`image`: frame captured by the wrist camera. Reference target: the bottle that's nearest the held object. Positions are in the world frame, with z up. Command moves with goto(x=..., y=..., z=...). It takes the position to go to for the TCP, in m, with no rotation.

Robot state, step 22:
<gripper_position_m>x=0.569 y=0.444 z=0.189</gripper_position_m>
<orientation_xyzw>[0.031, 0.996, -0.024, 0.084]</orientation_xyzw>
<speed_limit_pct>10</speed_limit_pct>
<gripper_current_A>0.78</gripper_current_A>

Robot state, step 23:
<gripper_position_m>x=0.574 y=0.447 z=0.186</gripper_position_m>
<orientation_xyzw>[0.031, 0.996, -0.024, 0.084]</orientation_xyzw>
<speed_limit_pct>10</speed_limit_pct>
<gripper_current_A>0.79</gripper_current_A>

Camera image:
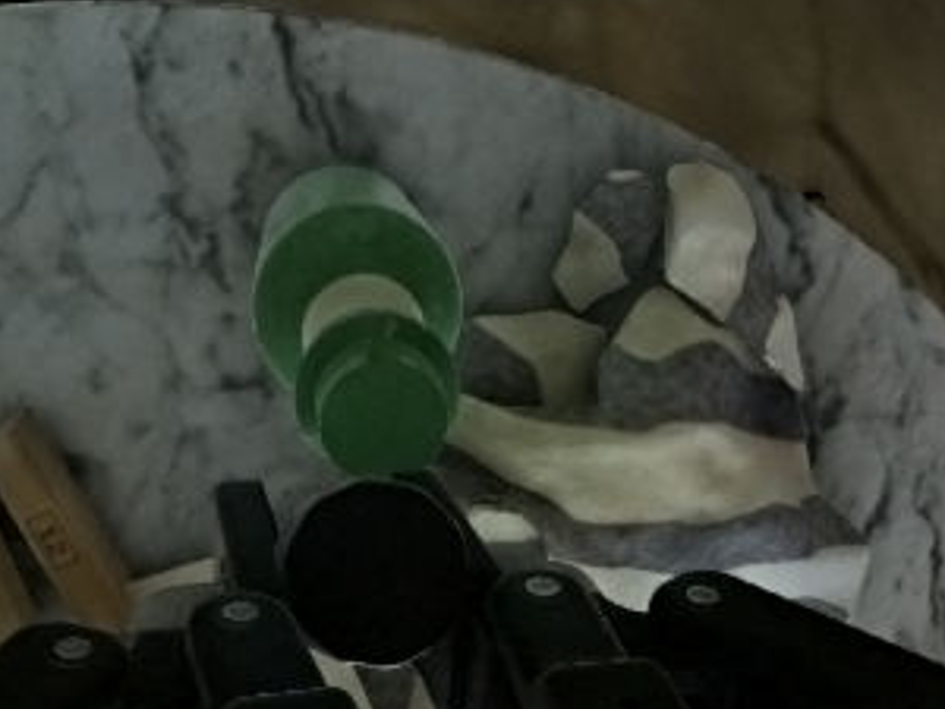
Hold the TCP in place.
goto(x=0.574, y=0.447, z=0.186)
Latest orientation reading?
[0.031, 0.996, -0.024, 0.084]
